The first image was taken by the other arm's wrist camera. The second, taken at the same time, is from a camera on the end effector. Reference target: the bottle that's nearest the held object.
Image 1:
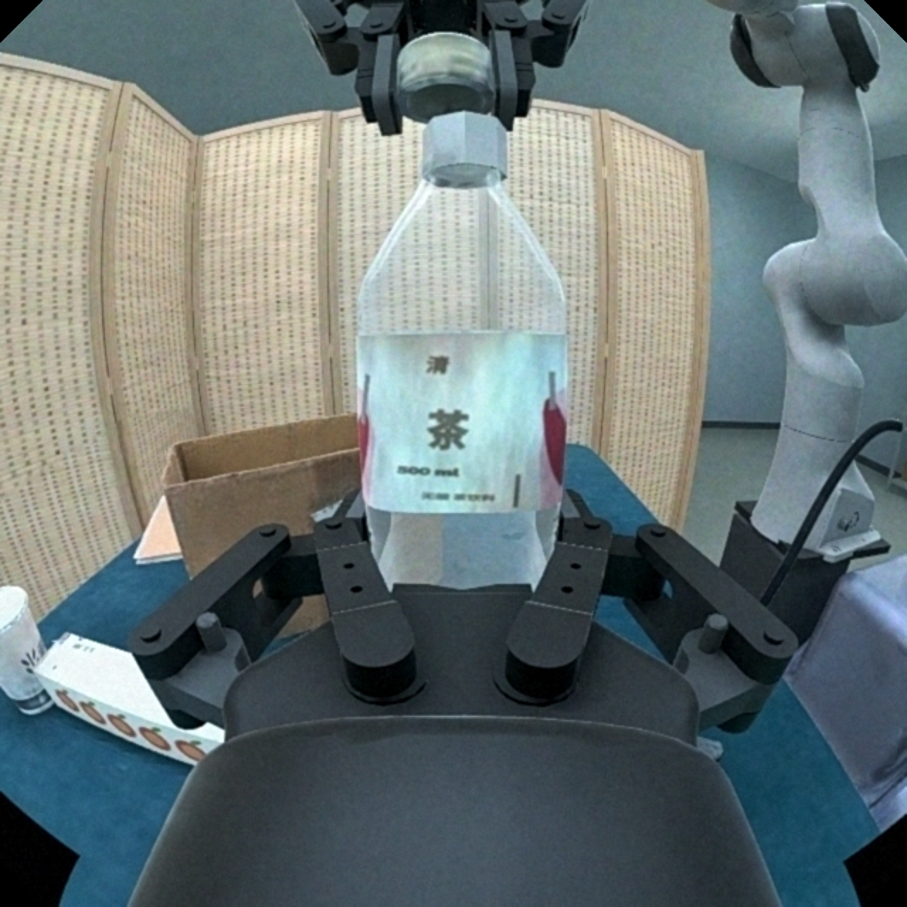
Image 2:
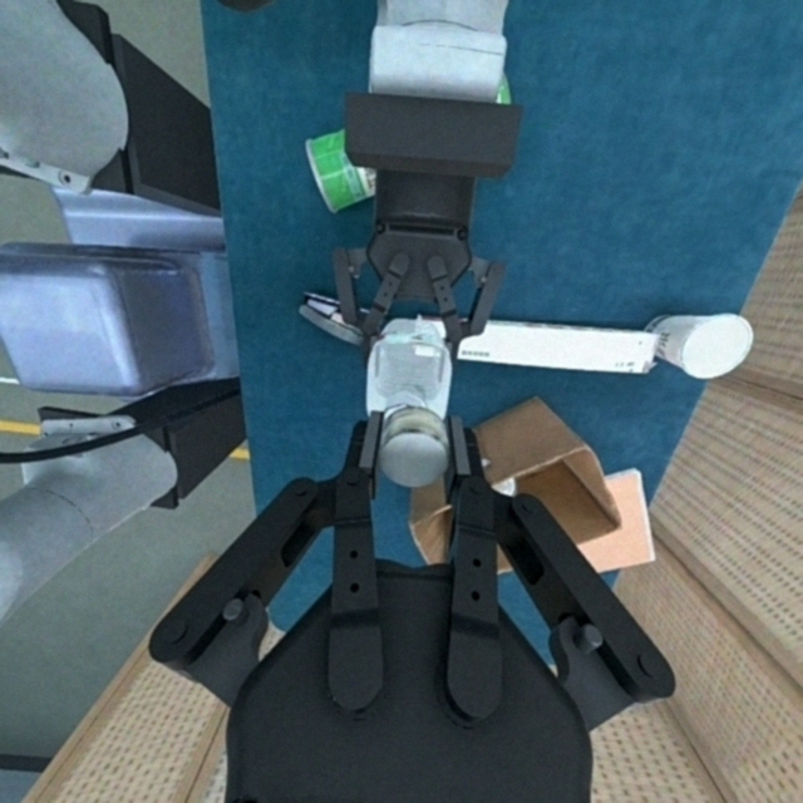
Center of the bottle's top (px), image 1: (464, 129)
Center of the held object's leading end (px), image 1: (445, 103)
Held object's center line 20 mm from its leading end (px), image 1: (444, 60)
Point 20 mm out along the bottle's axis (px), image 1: (463, 81)
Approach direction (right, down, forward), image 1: [0.01, 0.95, 0.31]
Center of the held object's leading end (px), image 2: (413, 435)
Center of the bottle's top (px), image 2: (402, 425)
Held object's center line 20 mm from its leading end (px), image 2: (414, 458)
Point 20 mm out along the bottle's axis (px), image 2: (401, 444)
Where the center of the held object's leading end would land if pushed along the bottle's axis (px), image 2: (413, 425)
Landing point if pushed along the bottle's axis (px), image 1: (446, 129)
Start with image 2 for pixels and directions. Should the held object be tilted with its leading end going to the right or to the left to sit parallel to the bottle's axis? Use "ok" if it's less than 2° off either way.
ok
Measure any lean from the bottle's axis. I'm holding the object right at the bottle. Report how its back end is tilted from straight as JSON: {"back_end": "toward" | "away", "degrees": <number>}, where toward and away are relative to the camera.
{"back_end": "away", "degrees": 3}
